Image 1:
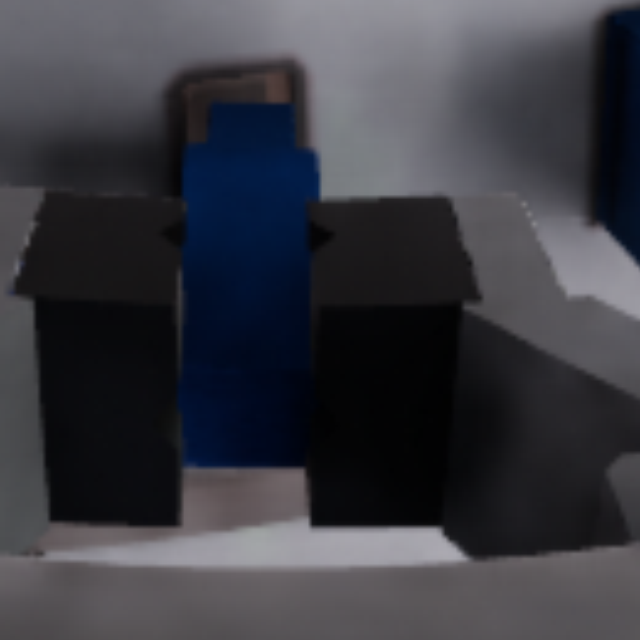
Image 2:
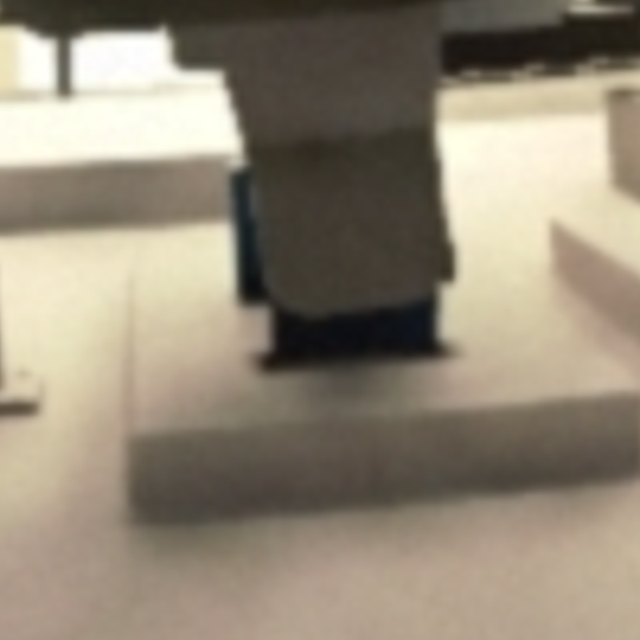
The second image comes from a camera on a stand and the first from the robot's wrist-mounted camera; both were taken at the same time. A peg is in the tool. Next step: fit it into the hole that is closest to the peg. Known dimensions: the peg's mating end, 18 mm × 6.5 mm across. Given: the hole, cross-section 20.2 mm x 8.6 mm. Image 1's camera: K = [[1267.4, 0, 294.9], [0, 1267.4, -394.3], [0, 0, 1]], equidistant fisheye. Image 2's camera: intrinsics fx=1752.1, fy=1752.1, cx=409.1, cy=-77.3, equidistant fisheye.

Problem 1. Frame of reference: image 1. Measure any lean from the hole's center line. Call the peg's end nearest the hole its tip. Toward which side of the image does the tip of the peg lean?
Right
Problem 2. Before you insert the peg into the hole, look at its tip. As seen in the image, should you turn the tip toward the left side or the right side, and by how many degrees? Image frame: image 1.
The left side, 12 degrees
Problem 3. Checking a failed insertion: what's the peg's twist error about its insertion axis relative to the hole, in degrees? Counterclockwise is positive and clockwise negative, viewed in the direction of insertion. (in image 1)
-3°
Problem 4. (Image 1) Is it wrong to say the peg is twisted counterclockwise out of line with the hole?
Yes
